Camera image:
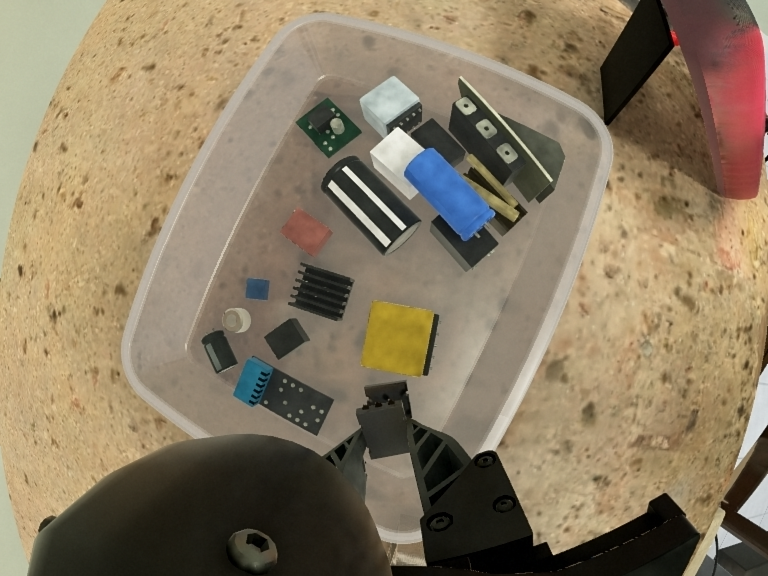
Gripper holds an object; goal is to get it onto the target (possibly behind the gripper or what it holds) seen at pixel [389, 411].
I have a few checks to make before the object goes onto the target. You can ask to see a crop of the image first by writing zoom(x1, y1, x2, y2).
zoom(340, 370, 470, 500)
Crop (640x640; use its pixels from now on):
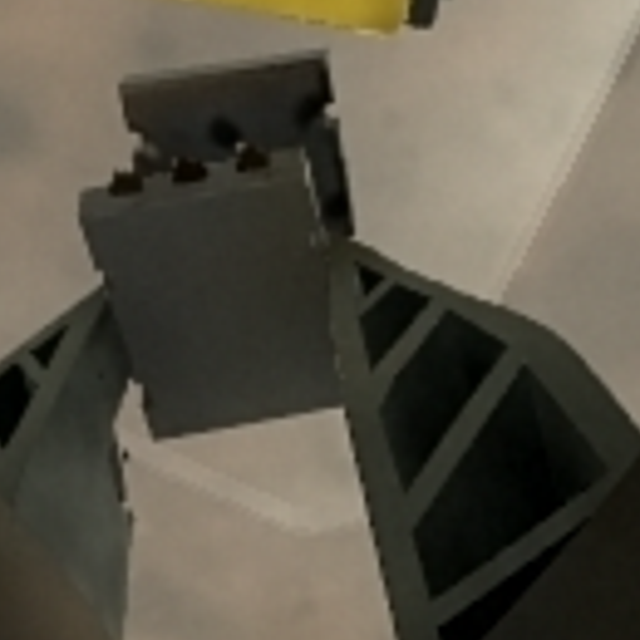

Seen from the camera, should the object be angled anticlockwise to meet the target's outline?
No

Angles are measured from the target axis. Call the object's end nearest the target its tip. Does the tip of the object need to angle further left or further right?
Further right

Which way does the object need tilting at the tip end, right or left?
Right

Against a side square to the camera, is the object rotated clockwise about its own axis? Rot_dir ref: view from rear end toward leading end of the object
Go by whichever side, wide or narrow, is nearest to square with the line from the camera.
no

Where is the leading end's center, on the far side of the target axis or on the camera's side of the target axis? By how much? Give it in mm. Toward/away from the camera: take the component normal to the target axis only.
far side, 5 mm

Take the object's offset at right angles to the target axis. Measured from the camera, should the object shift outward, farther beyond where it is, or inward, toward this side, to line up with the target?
Inward

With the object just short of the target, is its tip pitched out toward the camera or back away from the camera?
Out toward the camera

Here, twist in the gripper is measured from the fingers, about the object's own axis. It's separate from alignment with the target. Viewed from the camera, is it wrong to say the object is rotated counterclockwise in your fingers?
Yes

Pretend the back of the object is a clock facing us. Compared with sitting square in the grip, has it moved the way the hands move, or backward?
It has moved the way the hands move, 2°.

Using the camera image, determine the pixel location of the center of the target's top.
(243,203)

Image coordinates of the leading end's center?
(225,284)

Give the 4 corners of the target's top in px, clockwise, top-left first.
(116,84), (328,54), (369,316), (161,342)

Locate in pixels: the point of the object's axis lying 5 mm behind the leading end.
(226,316)

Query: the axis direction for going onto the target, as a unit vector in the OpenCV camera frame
[0.08, 0.06, 0.99]

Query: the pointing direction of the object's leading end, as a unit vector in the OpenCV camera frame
[0.00, -0.21, 0.98]

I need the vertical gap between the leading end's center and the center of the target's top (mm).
9 mm

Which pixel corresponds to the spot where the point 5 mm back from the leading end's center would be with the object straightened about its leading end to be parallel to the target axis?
(220,302)

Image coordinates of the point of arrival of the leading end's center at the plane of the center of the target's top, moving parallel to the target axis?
(232,255)
